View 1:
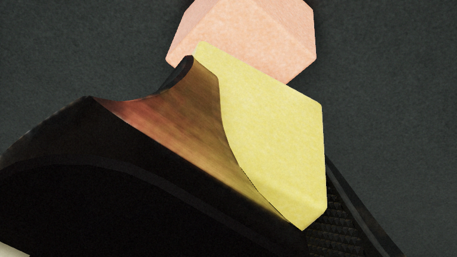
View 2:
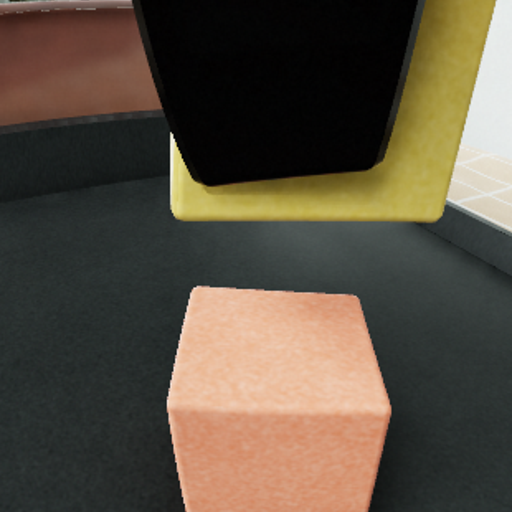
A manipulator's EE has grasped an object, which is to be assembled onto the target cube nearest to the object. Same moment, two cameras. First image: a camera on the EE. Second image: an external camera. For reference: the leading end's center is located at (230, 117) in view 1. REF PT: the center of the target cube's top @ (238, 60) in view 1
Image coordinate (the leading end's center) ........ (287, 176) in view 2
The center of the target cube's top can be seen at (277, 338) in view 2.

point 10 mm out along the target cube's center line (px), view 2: (280, 289)
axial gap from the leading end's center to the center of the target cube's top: 29.1 mm
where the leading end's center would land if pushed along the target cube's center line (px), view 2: (274, 337)
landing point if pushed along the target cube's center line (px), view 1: (240, 60)

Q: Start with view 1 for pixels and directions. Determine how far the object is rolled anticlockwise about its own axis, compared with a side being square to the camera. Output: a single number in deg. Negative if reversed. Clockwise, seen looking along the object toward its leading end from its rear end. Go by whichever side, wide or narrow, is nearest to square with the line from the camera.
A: -20

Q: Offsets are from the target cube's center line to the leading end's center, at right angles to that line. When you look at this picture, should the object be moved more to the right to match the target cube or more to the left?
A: left

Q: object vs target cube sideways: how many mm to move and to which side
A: 0.6 mm, left

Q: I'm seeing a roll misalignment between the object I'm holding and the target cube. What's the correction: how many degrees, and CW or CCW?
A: 12° CW

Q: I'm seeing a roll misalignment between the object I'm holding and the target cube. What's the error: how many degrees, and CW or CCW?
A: 12° CCW

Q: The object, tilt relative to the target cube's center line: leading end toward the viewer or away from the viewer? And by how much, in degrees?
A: toward, 1 degree
